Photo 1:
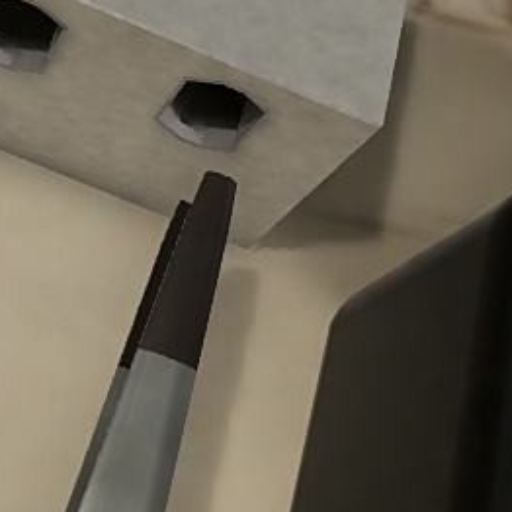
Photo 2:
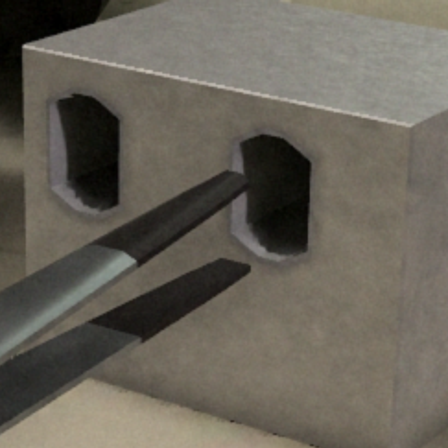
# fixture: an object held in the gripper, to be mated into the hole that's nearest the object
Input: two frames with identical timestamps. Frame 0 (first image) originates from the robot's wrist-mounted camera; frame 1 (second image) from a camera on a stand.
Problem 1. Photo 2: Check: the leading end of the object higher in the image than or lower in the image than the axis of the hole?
lower
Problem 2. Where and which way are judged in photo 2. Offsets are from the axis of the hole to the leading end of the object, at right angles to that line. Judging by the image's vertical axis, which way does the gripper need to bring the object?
Up
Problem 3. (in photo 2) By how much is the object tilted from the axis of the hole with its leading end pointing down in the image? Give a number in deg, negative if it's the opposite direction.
-3
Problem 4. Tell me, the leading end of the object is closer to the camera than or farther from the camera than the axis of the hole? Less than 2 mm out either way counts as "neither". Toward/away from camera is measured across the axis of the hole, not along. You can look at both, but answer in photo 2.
closer
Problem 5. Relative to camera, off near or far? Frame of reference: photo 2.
Near
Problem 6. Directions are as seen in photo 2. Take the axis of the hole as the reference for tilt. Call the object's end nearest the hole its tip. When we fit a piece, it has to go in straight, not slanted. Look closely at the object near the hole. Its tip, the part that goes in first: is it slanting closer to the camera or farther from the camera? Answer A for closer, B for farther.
A
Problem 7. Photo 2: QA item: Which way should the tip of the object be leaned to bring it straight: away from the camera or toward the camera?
The tip should be leaned 2° away from the camera.
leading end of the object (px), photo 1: (207, 192)
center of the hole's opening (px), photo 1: (210, 115)
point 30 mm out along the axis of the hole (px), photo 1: (166, 276)
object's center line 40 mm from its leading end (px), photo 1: (137, 434)
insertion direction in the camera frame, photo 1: [0.27, -0.81, 0.53]
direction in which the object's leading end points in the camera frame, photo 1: [0.29, -0.83, 0.48]
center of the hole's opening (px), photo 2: (270, 198)
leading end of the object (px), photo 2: (235, 223)
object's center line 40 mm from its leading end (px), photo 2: (65, 322)
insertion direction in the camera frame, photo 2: [0.52, -0.31, 0.79]
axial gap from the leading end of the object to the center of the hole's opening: 13.9 mm
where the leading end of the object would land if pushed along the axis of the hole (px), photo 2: (285, 198)
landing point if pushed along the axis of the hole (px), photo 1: (226, 120)
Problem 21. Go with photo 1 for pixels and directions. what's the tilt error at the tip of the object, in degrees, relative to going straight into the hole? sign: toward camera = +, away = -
+3°
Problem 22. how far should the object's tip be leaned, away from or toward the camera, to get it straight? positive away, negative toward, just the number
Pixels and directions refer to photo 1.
+3°
